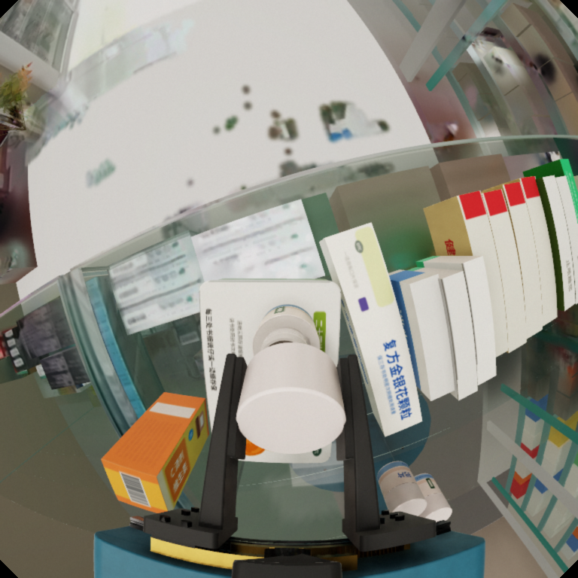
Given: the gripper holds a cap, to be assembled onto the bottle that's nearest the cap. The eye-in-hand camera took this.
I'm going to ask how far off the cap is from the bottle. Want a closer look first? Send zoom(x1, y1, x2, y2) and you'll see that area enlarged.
zoom(210, 310, 370, 470)
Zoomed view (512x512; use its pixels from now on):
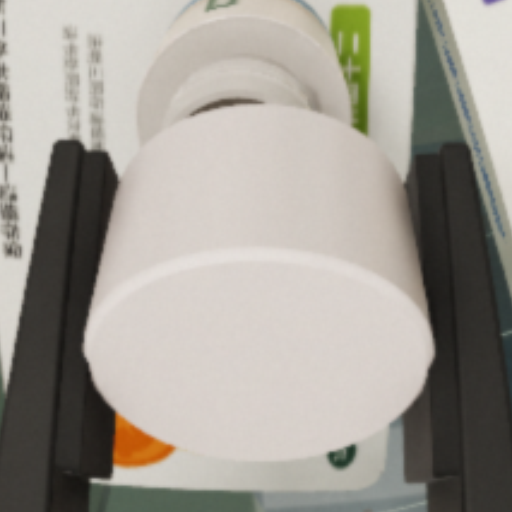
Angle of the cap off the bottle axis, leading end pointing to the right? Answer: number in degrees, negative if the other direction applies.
-1
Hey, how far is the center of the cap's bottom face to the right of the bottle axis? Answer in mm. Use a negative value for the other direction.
4
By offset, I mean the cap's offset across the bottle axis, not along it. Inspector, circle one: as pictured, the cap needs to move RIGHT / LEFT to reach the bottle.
Left
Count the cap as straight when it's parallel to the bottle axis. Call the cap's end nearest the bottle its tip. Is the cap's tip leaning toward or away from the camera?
It's leaning toward the camera.
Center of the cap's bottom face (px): (261, 222)
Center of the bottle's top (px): (238, 167)
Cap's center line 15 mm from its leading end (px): (259, 302)
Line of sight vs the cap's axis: 43°
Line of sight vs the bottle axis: 22°
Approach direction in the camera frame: [0.02, -0.11, 0.99]
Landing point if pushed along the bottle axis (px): (262, 168)
